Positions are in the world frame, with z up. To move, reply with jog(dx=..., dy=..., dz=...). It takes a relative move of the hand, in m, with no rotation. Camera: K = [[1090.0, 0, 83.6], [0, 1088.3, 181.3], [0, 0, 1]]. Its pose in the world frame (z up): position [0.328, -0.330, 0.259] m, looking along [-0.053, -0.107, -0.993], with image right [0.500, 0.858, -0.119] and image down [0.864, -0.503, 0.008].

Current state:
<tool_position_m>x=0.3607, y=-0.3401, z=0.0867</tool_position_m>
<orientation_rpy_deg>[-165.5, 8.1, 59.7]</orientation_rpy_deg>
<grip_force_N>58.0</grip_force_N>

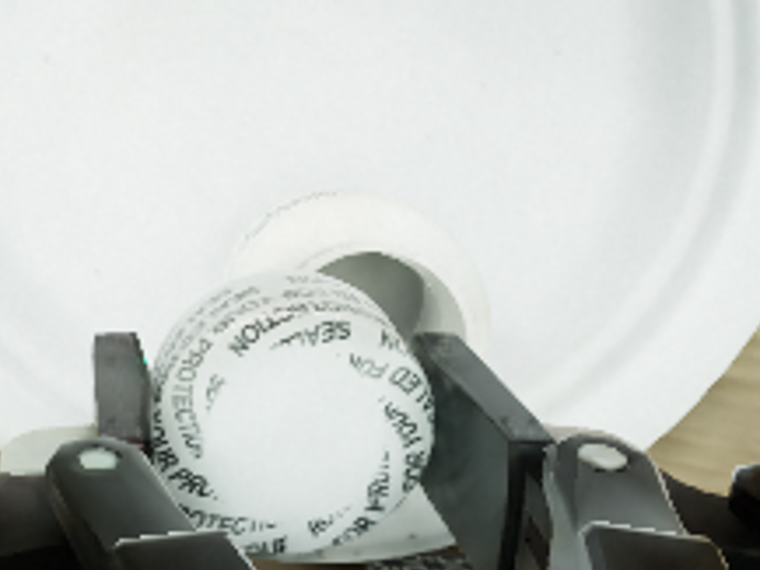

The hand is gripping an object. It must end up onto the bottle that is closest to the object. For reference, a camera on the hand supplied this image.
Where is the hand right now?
x=0.3607, y=-0.3401, z=0.0867
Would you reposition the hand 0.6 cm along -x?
jog(dx=-0.0060, dy=0.0000, dz=0.0000)
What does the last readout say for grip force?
58.0 N
